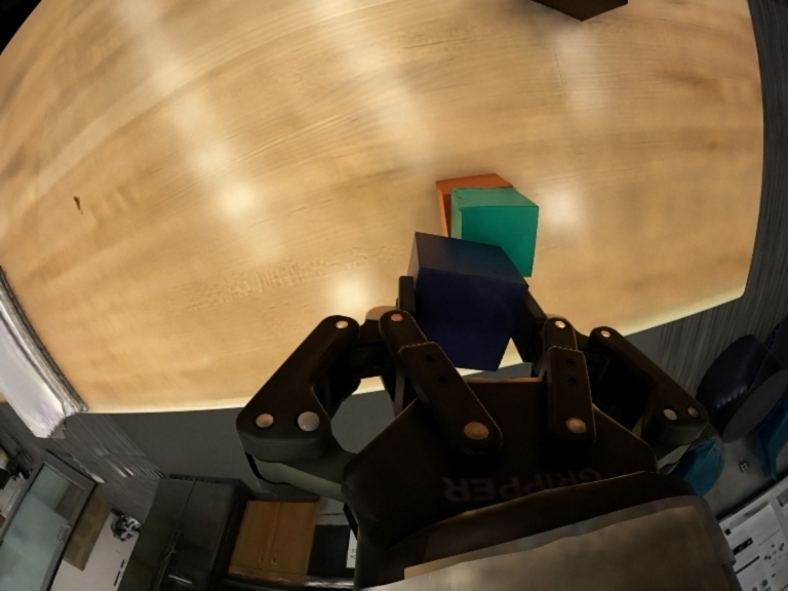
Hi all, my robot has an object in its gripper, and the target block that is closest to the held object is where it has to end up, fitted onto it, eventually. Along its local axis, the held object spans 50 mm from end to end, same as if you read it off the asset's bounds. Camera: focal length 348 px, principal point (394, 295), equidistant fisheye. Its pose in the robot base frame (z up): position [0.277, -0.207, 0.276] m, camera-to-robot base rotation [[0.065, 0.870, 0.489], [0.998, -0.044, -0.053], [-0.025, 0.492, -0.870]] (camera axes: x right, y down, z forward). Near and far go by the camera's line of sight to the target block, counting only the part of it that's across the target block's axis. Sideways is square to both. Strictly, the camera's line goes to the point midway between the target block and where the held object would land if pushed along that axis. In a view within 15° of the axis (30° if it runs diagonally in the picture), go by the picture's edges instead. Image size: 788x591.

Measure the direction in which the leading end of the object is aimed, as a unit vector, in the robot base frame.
[0.02, 0.00, -1.00]
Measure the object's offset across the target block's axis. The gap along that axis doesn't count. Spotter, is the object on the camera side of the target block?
No
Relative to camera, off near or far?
Far
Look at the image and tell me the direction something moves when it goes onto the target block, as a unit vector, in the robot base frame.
[0.00, 0.00, -1.00]
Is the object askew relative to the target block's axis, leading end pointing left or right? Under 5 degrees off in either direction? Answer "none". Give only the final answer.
none
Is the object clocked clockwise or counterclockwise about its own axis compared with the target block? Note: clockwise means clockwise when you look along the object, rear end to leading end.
clockwise
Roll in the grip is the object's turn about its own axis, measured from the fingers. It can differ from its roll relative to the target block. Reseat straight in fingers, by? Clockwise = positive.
-6°
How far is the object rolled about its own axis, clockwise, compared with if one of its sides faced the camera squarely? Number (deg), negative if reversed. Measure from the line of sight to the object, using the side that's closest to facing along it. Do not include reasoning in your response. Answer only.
27
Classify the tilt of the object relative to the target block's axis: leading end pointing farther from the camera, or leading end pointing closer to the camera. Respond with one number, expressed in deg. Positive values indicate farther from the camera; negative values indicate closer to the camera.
1
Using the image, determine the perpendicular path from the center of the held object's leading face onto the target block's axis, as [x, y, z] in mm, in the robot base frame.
[-19.7, 28.0, 0.0]
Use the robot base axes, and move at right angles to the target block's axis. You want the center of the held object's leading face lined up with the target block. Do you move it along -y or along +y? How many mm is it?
+y, 28.0 mm
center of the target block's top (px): (498, 243)
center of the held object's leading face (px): (449, 278)
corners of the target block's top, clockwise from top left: (458, 206), (539, 205), (532, 277), (457, 280)
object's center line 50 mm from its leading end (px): (462, 326)
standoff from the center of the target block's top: 1.9 mm
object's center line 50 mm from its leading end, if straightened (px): (462, 328)
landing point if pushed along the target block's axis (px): (449, 277)
